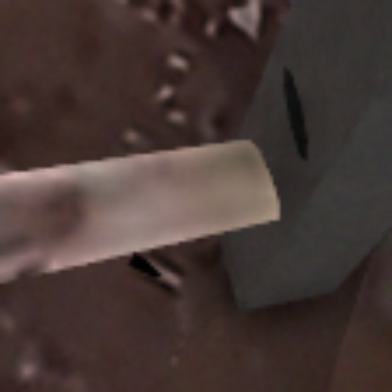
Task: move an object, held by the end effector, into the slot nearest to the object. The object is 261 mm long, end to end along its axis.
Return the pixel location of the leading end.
(263, 178)

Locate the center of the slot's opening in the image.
(295, 114)

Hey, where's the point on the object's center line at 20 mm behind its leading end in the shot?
(148, 200)

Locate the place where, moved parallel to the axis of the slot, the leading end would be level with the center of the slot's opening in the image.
(314, 172)

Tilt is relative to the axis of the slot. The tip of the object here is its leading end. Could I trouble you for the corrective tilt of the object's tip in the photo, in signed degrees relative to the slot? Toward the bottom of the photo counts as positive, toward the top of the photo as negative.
+2°

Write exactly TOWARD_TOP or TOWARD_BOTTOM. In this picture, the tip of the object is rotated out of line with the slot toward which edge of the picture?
TOWARD_TOP

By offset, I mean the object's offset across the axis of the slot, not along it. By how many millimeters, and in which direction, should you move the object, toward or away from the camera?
5.5 mm away from the camera

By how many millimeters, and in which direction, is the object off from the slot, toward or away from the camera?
5.5 mm toward the camera

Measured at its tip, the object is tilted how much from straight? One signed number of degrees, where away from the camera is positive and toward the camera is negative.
+17°

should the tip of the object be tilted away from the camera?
no
